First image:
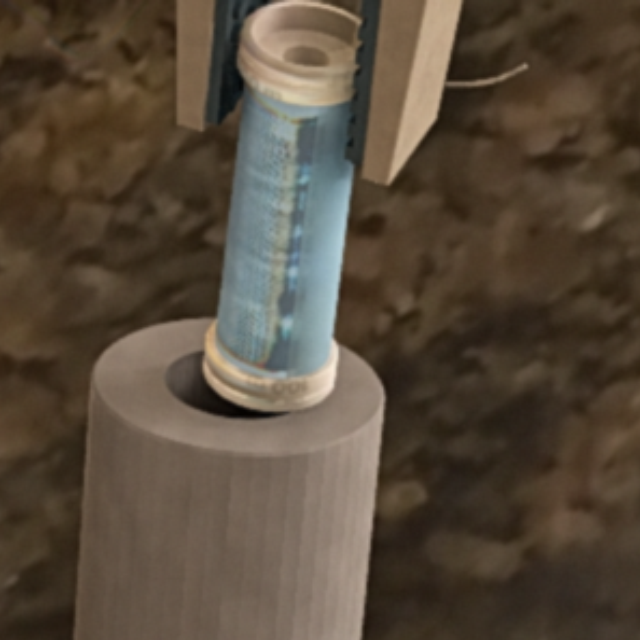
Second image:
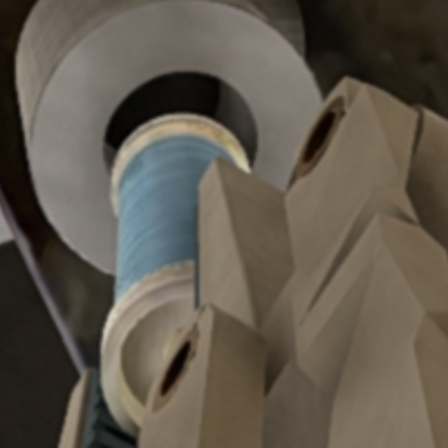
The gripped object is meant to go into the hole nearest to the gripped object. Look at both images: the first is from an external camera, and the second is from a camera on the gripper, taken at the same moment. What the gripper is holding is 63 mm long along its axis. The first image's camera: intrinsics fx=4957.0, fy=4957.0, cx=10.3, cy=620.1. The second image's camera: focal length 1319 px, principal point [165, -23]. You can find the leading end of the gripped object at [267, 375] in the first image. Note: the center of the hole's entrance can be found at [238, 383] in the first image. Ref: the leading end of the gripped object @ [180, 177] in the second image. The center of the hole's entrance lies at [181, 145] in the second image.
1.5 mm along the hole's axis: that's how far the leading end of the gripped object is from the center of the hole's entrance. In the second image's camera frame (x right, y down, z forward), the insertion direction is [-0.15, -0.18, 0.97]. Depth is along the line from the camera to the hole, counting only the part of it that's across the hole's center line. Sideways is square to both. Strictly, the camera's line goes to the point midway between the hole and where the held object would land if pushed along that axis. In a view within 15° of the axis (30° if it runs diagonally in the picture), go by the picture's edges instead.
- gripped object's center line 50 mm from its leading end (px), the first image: [301, 98]
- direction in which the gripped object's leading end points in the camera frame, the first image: [-0.07, 0.79, 0.61]
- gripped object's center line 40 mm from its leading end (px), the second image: [190, 289]
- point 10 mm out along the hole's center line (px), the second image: [192, 166]
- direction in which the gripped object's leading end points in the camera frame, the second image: [-0.02, -0.18, 0.98]
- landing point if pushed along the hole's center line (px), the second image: [178, 174]
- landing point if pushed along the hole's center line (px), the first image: [267, 384]
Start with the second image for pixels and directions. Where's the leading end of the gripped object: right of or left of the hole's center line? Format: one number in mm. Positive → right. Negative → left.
-2.3
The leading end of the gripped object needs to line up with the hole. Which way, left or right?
right
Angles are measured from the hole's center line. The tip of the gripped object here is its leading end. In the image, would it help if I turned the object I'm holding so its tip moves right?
No
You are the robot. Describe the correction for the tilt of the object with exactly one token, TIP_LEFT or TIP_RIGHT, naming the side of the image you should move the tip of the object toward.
TIP_LEFT
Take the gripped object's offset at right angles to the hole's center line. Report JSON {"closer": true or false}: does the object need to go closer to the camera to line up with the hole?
{"closer": true}
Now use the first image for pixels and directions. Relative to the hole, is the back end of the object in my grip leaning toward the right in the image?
Yes
